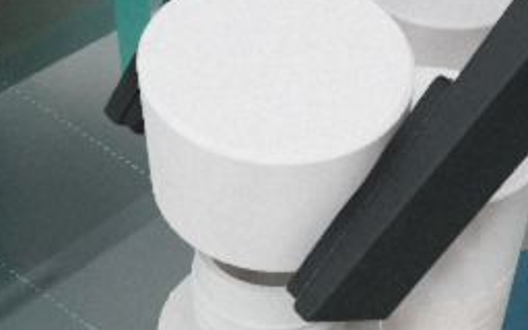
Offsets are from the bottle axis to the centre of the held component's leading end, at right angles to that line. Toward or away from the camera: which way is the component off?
Away from the camera
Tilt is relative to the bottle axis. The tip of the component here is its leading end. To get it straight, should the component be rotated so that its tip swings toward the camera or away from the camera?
Toward the camera
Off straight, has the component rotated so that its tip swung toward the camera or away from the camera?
Away from the camera
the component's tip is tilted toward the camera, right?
no
